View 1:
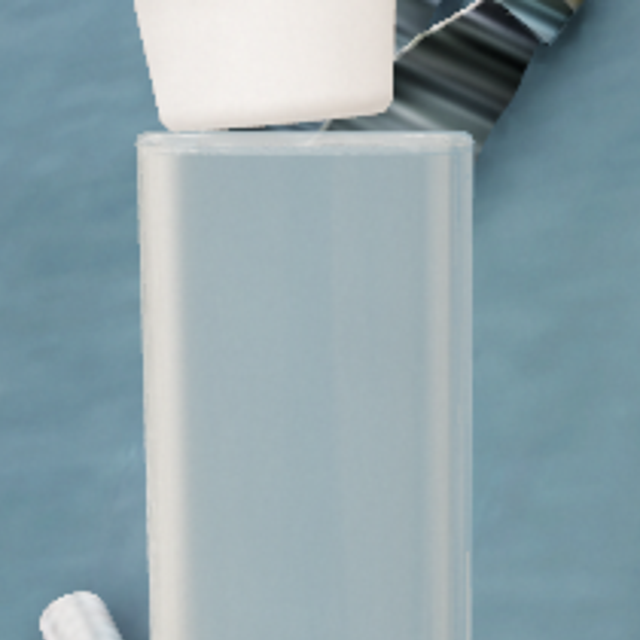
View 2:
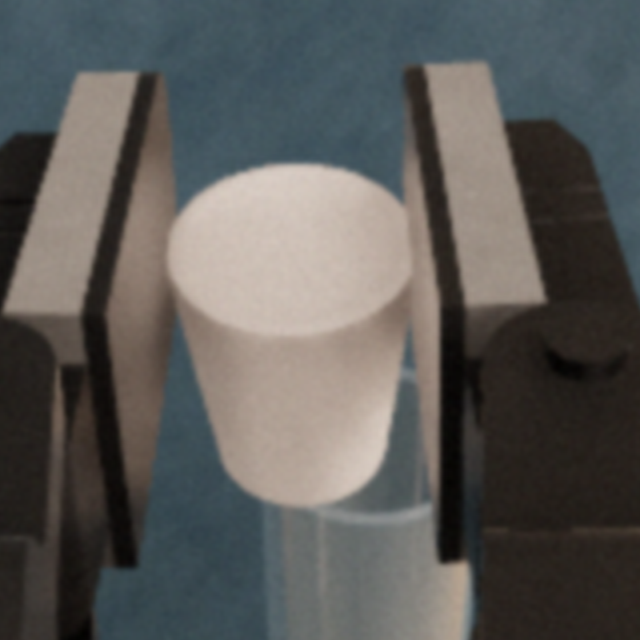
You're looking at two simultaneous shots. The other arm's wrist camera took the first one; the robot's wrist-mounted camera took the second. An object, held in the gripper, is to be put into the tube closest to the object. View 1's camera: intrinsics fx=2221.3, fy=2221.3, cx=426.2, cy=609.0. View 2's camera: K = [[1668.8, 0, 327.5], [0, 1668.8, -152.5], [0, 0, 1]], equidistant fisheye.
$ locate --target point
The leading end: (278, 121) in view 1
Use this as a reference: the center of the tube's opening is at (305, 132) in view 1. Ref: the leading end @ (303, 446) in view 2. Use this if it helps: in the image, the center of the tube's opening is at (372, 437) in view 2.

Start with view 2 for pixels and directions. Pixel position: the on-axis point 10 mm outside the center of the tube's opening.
(373, 359)
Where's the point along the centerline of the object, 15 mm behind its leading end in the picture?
(297, 336)
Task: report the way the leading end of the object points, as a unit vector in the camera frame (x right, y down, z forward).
[0.02, 0.87, 0.50]
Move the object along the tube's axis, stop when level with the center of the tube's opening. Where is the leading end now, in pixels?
(303, 452)
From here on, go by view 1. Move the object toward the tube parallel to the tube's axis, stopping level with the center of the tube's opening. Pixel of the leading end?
(278, 132)
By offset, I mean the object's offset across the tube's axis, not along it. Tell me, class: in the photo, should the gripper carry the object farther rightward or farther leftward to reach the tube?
It should carry it farther rightward.
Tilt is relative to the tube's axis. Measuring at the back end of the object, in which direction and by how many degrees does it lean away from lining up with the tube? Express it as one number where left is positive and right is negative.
+5°
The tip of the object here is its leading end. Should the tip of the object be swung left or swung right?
It should be swung left.
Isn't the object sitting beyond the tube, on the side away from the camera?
Yes
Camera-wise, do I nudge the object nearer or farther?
nearer
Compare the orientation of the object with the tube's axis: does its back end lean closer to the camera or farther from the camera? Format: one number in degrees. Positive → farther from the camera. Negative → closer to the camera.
1
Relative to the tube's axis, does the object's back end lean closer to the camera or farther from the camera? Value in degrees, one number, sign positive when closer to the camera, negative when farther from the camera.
-1
